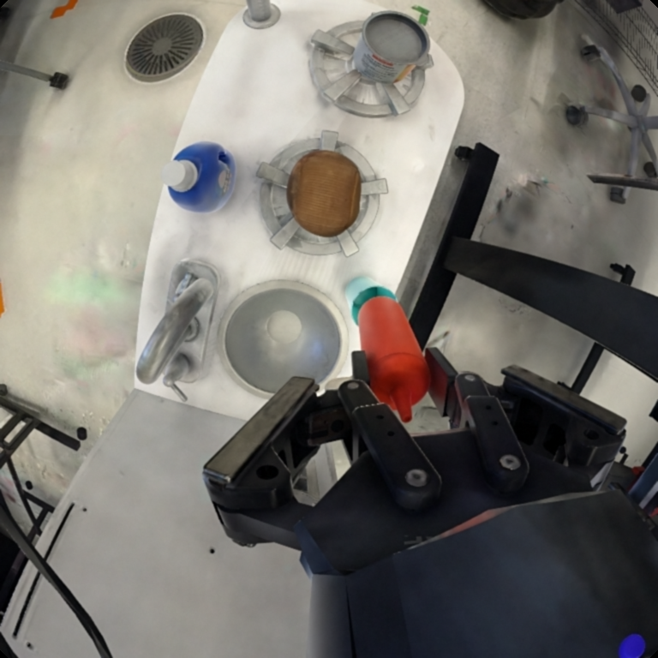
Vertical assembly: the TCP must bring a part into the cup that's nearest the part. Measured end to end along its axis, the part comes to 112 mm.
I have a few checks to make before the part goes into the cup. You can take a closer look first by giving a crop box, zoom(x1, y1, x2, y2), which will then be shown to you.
zoom(270, 180, 560, 470)
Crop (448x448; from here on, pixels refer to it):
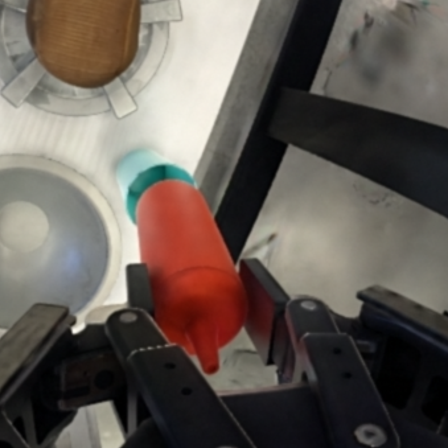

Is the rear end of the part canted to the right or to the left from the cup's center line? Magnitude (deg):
8° left

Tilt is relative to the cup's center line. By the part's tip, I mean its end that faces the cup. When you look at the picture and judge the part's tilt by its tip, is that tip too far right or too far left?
The tip is too far right.

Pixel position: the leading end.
(171, 212)

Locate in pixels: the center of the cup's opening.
(162, 199)

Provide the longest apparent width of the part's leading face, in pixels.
70

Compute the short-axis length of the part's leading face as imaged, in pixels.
64

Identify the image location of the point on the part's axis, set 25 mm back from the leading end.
(177, 234)

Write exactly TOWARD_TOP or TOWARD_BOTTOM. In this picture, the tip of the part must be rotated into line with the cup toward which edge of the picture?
TOWARD_BOTTOM

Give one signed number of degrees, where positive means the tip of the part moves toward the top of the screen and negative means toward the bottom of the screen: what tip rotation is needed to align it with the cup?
-4

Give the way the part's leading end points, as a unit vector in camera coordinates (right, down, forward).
[0.04, -0.43, 0.90]

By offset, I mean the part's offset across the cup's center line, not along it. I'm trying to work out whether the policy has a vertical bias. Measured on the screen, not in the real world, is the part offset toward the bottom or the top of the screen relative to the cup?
Top

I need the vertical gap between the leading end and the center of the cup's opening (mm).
75.3
